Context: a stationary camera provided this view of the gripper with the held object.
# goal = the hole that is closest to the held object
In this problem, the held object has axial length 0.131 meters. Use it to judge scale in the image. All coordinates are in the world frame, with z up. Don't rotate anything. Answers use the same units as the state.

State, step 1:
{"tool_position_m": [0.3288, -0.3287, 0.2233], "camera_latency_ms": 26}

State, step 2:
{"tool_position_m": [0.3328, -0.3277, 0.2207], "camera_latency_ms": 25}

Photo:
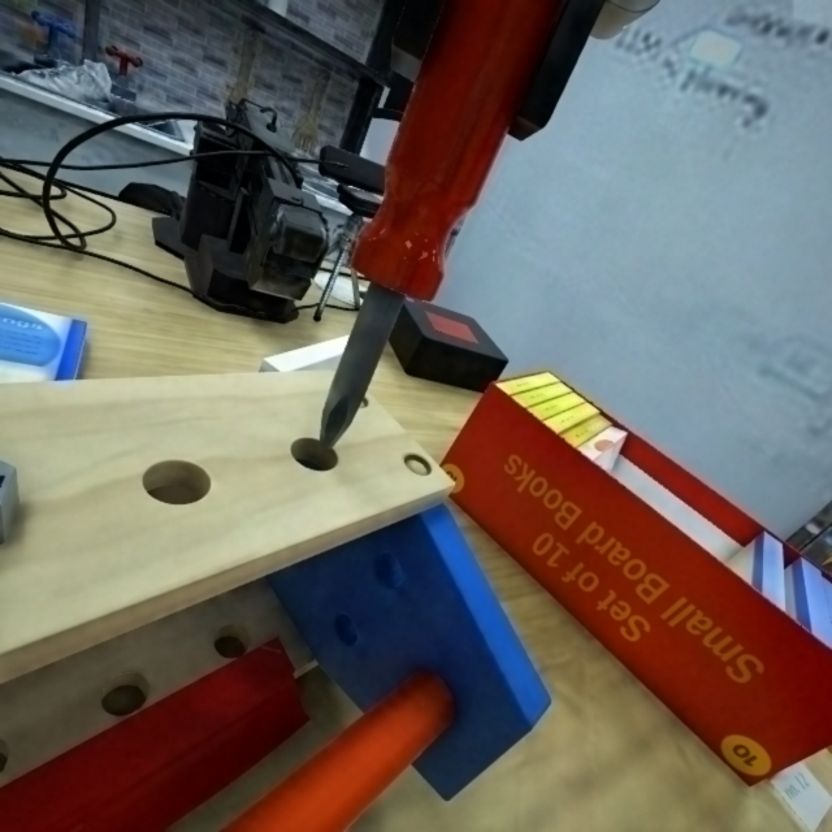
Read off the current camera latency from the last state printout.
25 ms
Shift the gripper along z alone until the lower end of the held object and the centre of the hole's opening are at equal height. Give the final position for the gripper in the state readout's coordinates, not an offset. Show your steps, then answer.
Now at [0.3328, -0.3277, 0.2207]
Move by [0.0000, 0.0000, -0.0030]
x: 0.3328 + 0.0000 = 0.3328
y: -0.3277 + 0.0000 = -0.3277
z: 0.2207 - 0.0030 = 0.2177
So: [0.3328, -0.3277, 0.2177]
